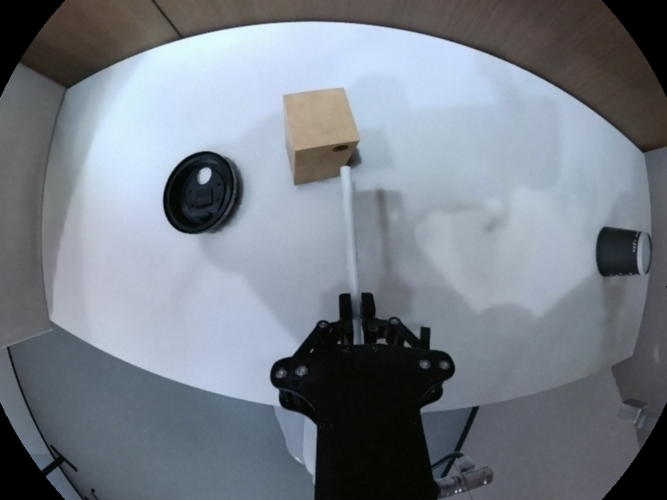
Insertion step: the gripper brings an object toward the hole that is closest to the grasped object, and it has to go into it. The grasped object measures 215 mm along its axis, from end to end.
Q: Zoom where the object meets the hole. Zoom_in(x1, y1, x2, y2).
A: zoom_in(310, 110, 410, 210)
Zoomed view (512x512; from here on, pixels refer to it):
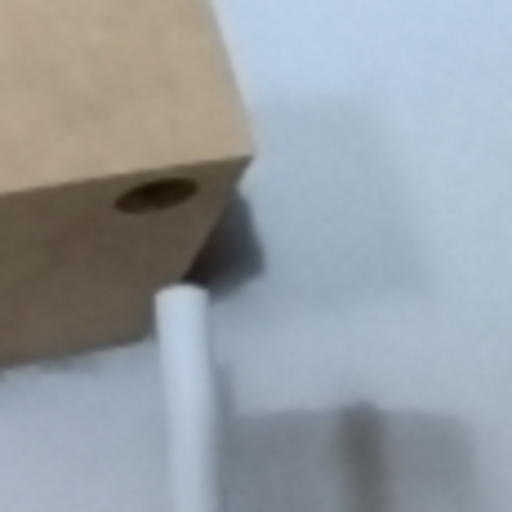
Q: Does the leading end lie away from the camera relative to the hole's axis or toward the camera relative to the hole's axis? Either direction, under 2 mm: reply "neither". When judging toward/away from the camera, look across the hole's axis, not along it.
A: Away
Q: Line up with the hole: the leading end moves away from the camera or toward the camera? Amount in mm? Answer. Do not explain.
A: 6.5 mm toward
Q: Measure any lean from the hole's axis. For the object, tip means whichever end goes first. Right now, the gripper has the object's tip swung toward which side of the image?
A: Right
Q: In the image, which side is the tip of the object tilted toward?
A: Right
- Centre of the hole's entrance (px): (156,196)
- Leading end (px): (181,296)
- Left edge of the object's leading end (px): (155,298)
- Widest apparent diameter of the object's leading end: 53 px
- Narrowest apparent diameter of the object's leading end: 19 px
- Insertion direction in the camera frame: [-0.23, -0.97, -0.02]
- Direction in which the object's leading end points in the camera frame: [-0.06, -1.00, 0.04]
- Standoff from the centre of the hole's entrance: 13.4 mm
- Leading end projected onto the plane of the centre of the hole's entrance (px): (159,211)
